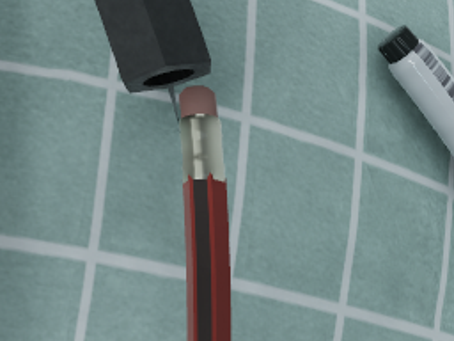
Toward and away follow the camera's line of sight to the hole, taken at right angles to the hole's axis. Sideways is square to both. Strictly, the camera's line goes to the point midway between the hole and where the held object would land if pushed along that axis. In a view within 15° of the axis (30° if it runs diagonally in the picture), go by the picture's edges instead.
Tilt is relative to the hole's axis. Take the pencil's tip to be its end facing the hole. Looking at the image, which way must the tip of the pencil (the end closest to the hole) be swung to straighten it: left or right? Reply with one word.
left
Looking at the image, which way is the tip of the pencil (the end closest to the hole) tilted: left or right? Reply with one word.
right
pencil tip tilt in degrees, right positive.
11
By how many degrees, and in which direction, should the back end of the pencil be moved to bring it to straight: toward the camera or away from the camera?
12°, away from the camera
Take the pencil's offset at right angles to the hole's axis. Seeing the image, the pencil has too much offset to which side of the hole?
The right
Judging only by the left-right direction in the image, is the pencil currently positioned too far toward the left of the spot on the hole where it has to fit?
No
